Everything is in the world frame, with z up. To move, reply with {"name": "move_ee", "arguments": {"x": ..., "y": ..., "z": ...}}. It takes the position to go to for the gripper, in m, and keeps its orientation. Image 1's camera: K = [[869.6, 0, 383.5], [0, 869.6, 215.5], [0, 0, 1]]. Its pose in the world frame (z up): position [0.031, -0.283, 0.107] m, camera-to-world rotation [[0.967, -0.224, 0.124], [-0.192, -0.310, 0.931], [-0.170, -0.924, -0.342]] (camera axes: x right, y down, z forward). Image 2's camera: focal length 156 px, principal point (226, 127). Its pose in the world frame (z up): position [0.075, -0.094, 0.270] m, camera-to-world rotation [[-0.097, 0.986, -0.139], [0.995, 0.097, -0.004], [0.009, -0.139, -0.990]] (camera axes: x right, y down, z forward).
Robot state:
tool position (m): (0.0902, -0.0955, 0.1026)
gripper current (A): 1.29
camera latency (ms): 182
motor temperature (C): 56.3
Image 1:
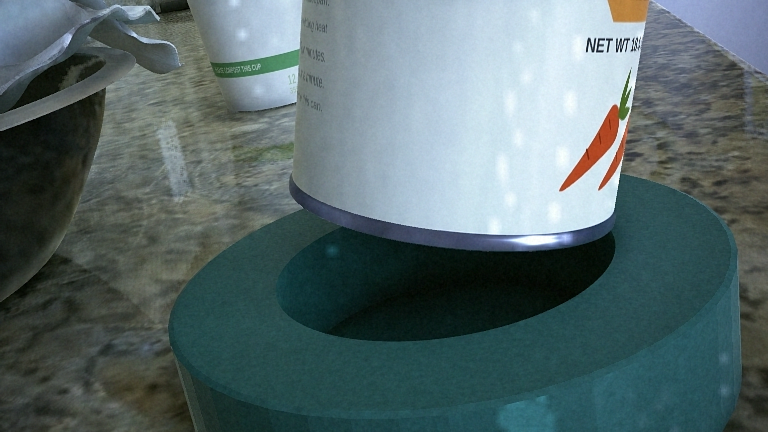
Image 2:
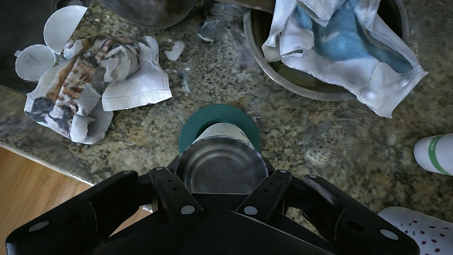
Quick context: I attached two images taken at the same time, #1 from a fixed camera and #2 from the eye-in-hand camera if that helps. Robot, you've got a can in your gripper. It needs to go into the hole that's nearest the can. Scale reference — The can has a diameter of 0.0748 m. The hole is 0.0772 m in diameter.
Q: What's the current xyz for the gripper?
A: (0.0902, -0.0955, 0.1026)
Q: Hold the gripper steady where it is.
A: {"name": "move_ee", "arguments": {"x": 0.0902, "y": -0.0955, "z": 0.1026}}
